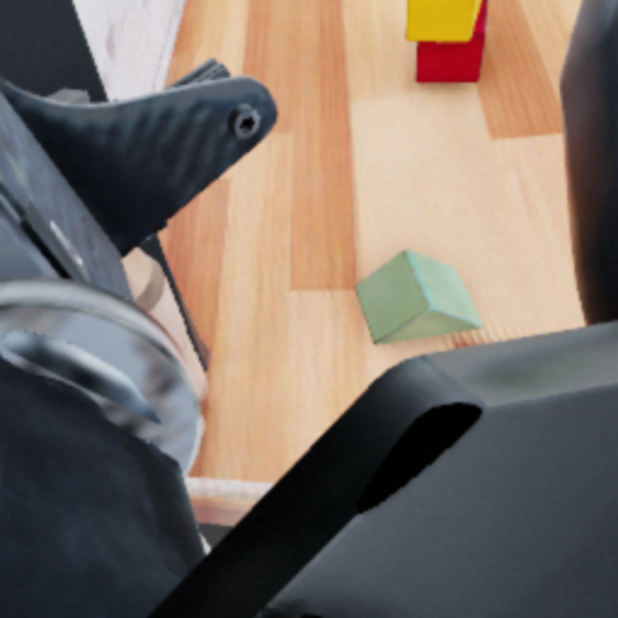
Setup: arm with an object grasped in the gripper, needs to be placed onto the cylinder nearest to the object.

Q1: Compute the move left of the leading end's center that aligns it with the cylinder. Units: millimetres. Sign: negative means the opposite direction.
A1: -0.1

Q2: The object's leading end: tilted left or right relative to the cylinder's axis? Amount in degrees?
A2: 9° right

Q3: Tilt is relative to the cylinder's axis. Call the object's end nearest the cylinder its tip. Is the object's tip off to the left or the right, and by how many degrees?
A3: The right, 9°

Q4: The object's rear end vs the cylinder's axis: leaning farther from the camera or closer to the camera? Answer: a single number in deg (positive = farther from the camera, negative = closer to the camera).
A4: 10

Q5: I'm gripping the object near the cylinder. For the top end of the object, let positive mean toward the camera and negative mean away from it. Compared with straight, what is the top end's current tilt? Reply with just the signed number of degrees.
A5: -10
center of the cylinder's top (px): [120, 288]
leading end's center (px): [117, 282]
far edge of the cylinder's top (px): [105, 258]
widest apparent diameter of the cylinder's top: 92 px
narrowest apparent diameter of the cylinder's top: 70 px
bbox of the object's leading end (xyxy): [83, 252, 152, 314]
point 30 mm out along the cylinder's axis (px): [88, 225]
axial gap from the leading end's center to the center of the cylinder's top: 3.4 mm
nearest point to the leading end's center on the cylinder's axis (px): [117, 281]
